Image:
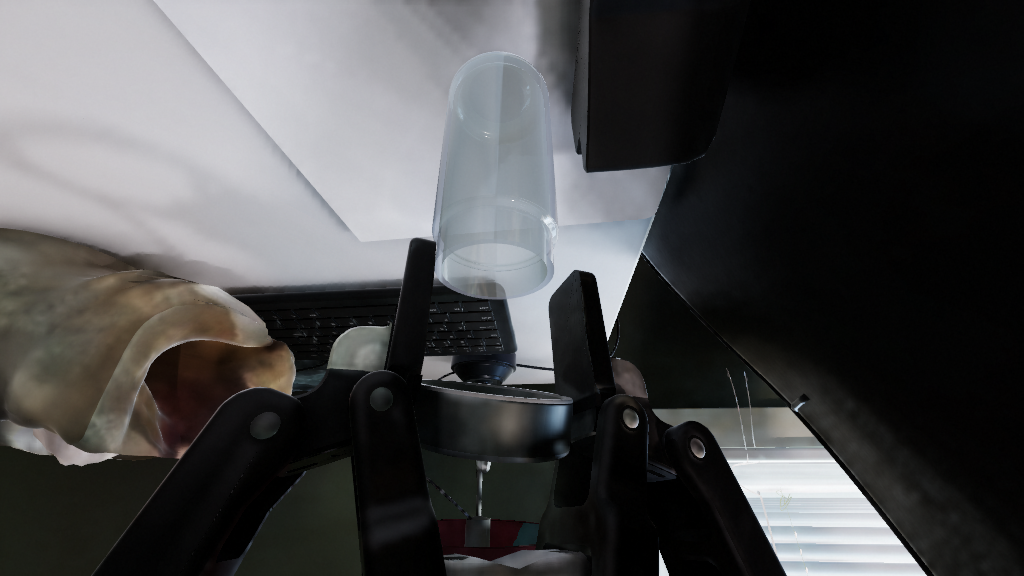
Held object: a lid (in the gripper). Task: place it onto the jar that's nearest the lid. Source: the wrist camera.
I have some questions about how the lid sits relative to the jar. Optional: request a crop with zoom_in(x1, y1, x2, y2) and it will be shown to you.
zoom_in(300, 190, 630, 520)
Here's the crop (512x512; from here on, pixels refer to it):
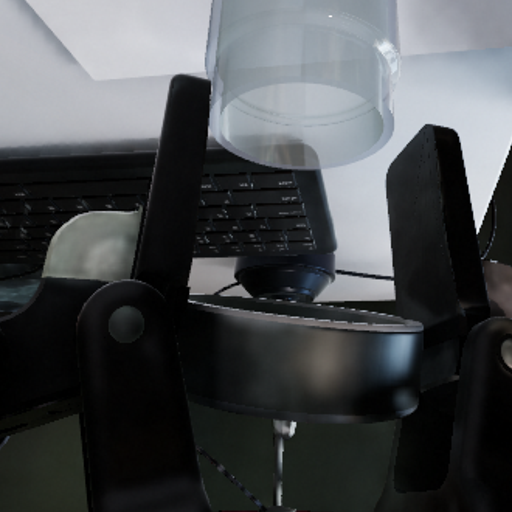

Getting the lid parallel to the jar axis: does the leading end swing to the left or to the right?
left

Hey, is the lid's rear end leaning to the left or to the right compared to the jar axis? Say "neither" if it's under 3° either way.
left

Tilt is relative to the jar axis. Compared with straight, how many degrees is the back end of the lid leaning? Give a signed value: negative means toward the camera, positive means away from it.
+16°

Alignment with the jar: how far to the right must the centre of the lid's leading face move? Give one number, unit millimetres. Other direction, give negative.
0

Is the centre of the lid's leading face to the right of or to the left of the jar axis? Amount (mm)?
0 mm

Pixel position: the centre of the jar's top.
[301, 130]

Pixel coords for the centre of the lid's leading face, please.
[297, 308]

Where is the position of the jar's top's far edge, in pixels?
[301, 171]

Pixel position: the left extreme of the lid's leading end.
[171, 294]

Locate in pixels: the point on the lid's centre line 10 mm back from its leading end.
[290, 367]

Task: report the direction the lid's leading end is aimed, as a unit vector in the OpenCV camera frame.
[0.11, -0.97, 0.21]

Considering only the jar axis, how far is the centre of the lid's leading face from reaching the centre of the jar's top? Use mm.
37 mm

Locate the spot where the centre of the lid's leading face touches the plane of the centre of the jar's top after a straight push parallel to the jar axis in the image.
[301, 128]

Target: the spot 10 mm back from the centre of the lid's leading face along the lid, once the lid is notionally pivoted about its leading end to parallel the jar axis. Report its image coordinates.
[296, 368]
